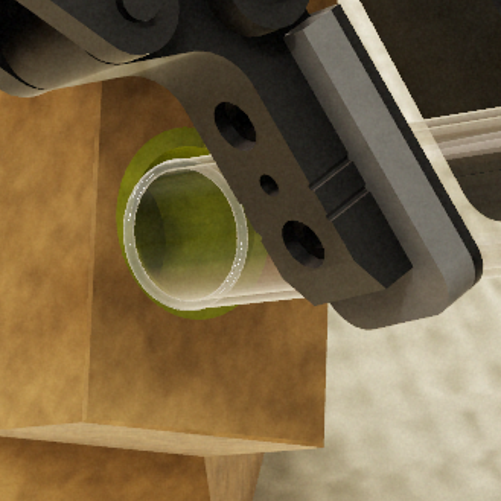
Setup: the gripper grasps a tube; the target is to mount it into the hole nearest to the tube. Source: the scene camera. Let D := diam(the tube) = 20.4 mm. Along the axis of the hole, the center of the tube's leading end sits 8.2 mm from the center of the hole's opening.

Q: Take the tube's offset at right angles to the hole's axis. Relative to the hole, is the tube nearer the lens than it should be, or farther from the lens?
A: Nearer
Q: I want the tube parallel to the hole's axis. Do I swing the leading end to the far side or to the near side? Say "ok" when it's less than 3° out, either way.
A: ok
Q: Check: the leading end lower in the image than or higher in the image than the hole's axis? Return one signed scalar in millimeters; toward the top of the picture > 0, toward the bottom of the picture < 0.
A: -1.3
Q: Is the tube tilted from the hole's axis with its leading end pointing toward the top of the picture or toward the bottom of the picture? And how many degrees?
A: up, 1°
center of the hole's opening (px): (194, 223)
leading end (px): (183, 234)
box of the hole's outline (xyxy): [132, 146, 254, 300]
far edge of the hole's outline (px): (253, 213)
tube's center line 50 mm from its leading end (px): (428, 201)
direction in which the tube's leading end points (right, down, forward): [-0.62, 0.11, 0.78]
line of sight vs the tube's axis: 37°
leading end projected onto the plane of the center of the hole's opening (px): (146, 240)
